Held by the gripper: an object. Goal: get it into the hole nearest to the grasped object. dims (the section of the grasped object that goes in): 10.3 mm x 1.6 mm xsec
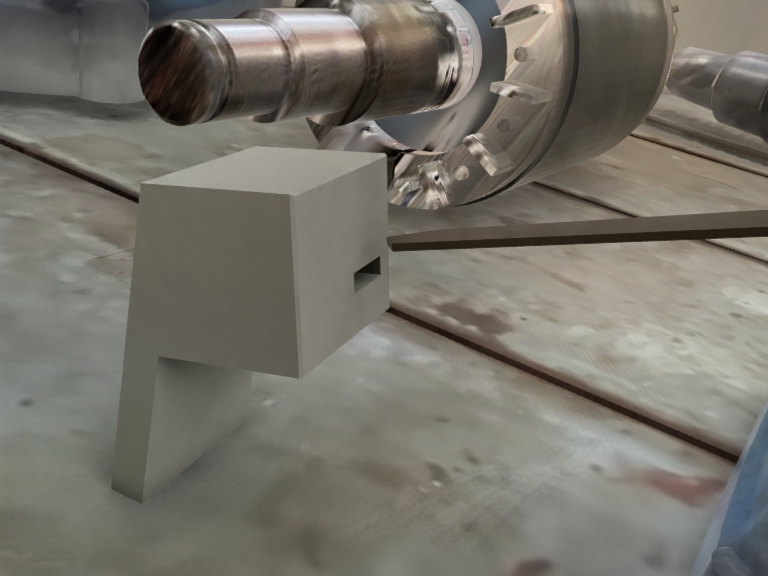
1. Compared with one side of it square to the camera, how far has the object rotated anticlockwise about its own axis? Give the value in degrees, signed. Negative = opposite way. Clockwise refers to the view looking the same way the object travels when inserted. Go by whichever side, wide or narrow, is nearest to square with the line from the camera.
13

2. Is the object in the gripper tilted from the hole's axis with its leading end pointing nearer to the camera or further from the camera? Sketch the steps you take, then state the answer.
If it were straight, the object would be seen about 67° from end-on
It's seen about 63° from end-on
Its tail end leans 67 - 63 = 4° nearer to the camera, so its leading end points further from the camera
=> Further

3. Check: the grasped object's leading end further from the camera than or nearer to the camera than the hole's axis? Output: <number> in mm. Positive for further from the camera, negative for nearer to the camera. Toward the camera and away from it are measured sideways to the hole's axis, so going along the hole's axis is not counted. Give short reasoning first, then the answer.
Leading end at [384, 241], hole at [367, 274]
Gap along the axis ≈ 4.2 mm
Pushed straight in, it lands at [364, 240]
Its miss has a component of 6.1 px nearer to the camera
Scale that way ≈ 2.04 px/mm
Offset = 6.1 / 2.04 = 3.0 mm
=> -3.0

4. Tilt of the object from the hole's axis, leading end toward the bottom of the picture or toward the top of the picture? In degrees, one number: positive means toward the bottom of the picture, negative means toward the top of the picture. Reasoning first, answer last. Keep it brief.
Leading end at [384, 241]
50 mm back along its center line: [649, 228]
If it were straight, that would be at [652, 267]
The difference has a component of 37.4 px toward the top of the picture
At about 5.89 px/mm, that's 37.4 / 5.89 = 6.3 mm
Its tail end leans asin(6.3 / 50) = 7° that way, so its leading end points toward the bottom of the picture
=> 7
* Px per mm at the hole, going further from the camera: 2.0
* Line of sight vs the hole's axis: 67°
